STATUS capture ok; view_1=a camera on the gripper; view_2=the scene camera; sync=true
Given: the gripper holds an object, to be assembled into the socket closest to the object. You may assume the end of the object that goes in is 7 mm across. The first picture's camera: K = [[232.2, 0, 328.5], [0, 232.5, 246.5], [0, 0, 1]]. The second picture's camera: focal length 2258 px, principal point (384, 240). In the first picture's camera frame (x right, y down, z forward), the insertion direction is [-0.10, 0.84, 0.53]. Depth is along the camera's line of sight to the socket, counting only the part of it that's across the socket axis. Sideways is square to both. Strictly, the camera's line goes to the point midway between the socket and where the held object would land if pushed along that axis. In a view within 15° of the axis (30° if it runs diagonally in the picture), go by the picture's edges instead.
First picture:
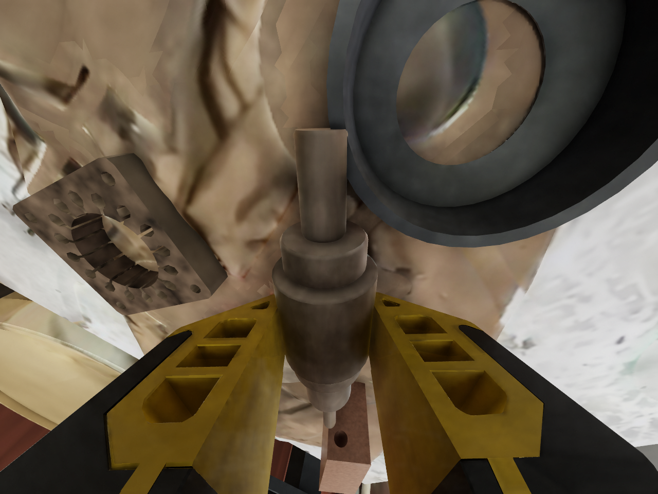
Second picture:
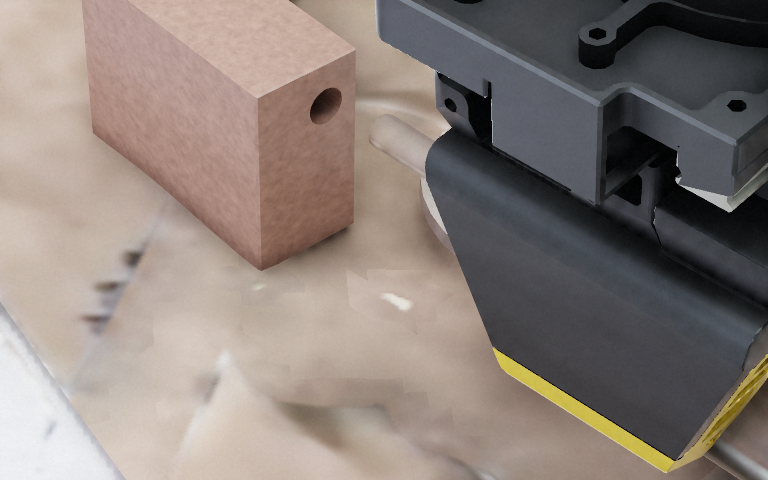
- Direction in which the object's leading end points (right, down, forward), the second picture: [-0.74, -0.48, 0.47]
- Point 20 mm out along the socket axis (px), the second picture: (396, 158)
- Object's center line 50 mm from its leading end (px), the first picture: (328, 366)
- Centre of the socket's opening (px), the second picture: (325, 106)
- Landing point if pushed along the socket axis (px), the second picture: (355, 110)

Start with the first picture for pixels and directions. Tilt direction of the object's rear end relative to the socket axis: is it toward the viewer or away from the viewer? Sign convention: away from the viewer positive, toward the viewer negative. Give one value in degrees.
0.3

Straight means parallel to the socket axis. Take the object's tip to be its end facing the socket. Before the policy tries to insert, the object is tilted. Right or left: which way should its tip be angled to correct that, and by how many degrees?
Left, 7.3 degrees

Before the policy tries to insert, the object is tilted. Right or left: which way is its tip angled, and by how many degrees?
Right, 7.3 degrees
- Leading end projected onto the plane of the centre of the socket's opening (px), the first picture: (328, 427)
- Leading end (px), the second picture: (380, 129)
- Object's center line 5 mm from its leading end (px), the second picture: (400, 141)

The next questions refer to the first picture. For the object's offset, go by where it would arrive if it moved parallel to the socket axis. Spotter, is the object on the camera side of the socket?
No

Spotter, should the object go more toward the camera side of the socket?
Yes

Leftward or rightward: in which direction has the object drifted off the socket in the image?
Leftward

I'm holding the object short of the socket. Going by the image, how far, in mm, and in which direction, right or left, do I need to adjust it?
8.2 mm, right
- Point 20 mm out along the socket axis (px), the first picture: (345, 422)
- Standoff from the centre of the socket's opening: 7.1 mm
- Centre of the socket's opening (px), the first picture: (340, 438)
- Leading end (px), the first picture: (329, 421)
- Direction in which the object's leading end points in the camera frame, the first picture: [0.02, 0.87, 0.49]
